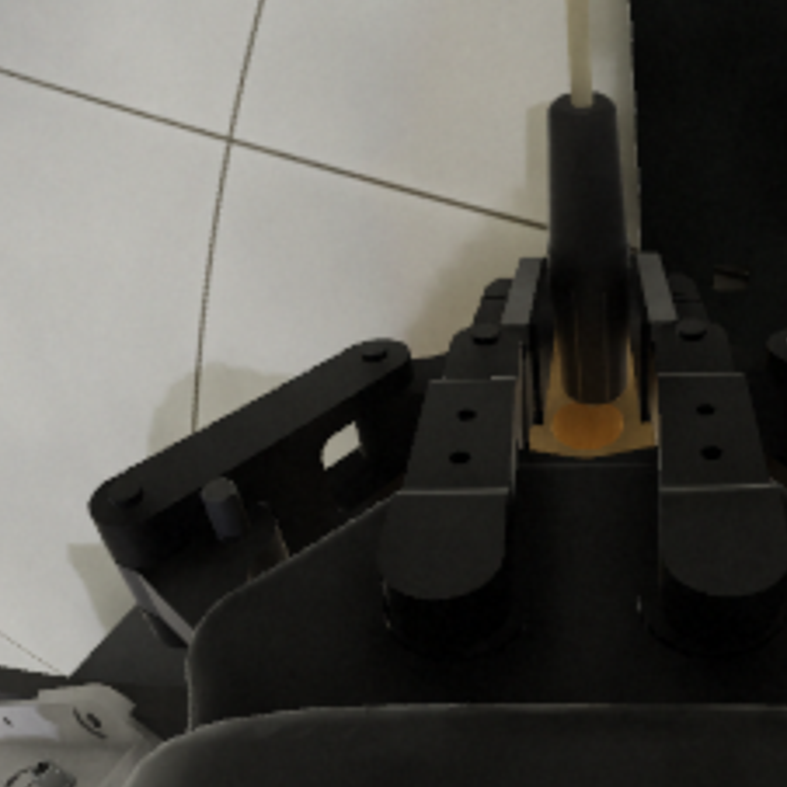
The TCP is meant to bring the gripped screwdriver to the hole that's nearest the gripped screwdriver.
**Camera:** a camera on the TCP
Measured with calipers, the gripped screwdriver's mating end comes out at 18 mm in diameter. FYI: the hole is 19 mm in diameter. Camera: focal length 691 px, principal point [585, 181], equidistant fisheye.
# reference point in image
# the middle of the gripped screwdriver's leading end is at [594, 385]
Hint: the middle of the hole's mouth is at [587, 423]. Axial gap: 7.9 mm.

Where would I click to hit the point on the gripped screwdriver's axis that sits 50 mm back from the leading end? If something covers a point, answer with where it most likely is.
[587, 236]
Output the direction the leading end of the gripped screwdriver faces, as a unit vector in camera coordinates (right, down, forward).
[0.04, 0.83, 0.55]
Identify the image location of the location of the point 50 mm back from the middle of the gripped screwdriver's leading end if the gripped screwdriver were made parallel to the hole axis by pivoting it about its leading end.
[587, 219]
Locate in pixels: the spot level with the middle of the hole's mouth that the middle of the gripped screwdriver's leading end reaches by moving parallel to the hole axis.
[595, 406]
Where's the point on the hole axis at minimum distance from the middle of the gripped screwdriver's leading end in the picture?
[586, 402]
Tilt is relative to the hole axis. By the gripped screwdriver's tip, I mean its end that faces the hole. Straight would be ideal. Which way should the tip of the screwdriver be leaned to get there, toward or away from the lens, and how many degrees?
Toward the lens, 8°
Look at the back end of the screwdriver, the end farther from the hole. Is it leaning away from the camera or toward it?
Toward it
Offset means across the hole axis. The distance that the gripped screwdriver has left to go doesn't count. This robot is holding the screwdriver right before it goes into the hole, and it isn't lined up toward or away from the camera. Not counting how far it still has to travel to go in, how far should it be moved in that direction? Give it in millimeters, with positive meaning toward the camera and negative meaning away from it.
+6 mm
